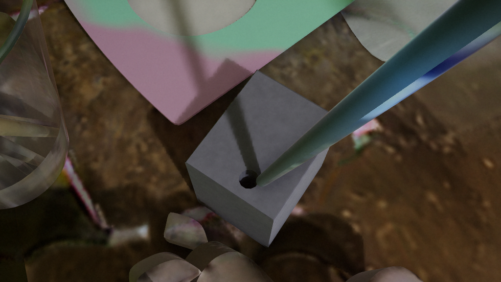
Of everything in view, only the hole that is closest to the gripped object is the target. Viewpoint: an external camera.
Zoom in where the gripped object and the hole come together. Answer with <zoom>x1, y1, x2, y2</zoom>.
<zoom>200, 130, 300, 230</zoom>
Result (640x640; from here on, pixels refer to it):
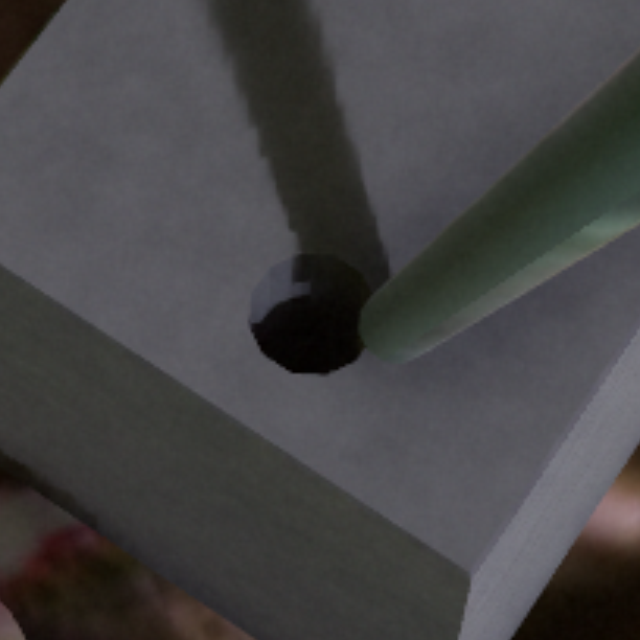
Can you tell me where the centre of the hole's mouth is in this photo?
(312,313)
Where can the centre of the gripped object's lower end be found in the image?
(393,327)
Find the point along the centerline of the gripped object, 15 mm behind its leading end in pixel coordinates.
(505,246)
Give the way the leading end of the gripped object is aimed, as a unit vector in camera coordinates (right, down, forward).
[-0.29, 0.30, 0.91]
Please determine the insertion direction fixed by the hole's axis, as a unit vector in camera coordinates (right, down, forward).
[-0.01, 0.39, 0.92]
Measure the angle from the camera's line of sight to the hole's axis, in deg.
18 deg
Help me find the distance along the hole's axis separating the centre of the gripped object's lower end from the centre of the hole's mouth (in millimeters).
3.4 mm
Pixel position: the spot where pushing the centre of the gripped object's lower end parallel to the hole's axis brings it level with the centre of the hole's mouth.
(391,349)
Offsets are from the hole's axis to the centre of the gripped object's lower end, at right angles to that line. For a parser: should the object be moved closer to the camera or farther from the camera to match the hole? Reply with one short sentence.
It should be moved farther from the camera.
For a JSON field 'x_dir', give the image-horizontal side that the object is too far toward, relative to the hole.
right
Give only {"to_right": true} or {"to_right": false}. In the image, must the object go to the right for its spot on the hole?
{"to_right": false}
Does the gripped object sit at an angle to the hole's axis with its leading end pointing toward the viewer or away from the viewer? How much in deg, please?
Away, 3 deg
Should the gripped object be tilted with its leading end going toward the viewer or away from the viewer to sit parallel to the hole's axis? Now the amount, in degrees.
Toward, 3 deg
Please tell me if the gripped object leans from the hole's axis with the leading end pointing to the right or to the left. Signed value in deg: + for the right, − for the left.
-17
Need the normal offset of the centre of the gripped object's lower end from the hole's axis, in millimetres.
4.2 mm
